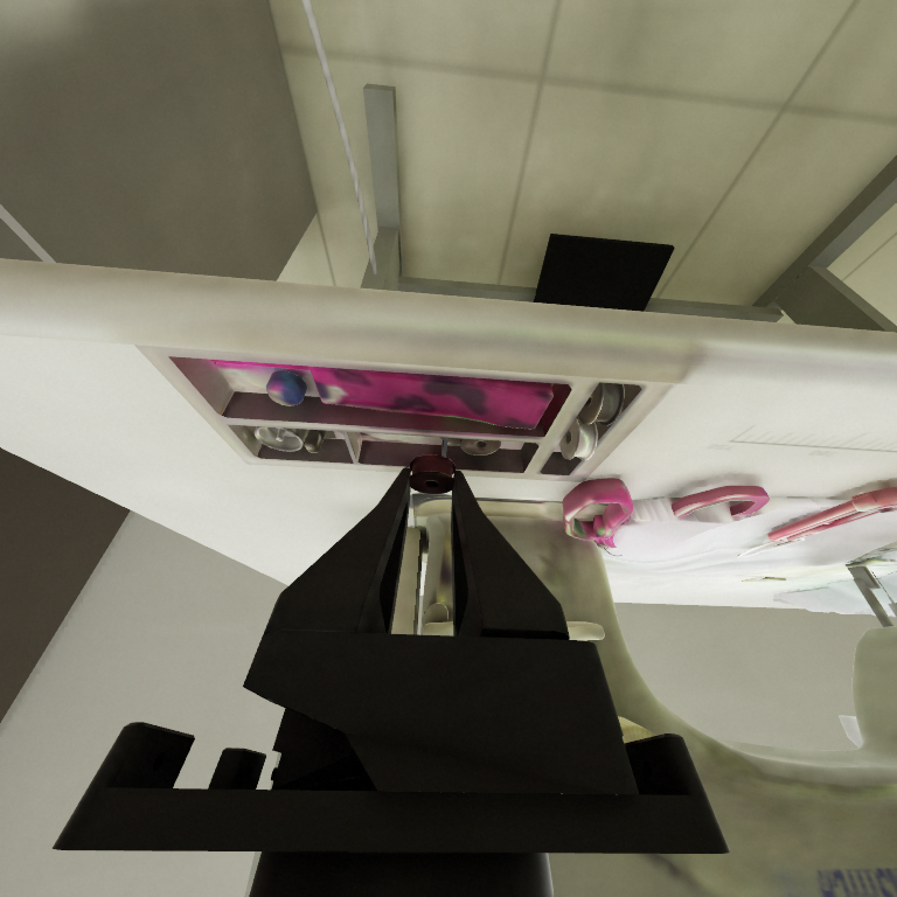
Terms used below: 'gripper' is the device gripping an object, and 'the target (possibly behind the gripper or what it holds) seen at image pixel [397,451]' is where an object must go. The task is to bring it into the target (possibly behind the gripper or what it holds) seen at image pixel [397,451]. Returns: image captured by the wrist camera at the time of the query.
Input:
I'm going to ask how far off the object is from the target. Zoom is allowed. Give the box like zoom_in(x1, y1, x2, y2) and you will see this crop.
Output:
zoom_in(370, 250, 660, 540)
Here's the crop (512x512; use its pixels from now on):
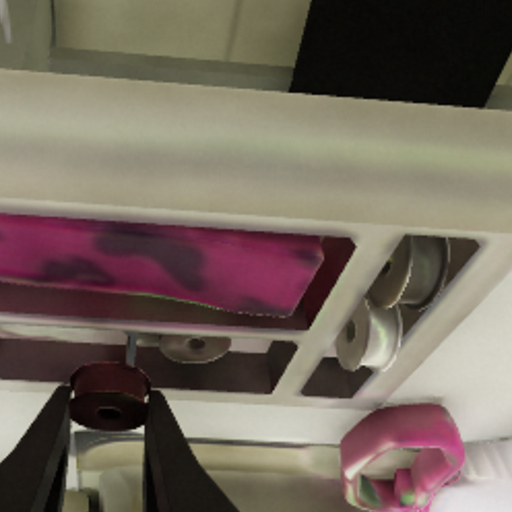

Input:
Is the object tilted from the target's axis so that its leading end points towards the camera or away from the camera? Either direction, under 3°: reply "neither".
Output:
neither

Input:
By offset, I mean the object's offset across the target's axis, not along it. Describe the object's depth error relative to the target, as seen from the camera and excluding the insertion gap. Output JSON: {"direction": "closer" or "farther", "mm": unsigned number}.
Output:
{"direction": "closer", "mm": 10.9}

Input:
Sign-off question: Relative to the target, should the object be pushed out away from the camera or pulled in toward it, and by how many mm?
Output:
Out away from the camera, 10.9 mm
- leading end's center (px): (110, 383)
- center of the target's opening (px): (48, 356)
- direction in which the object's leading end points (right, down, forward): [0.04, -0.83, 0.56]
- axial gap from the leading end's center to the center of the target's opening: 13.0 mm
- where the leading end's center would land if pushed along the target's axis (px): (113, 340)
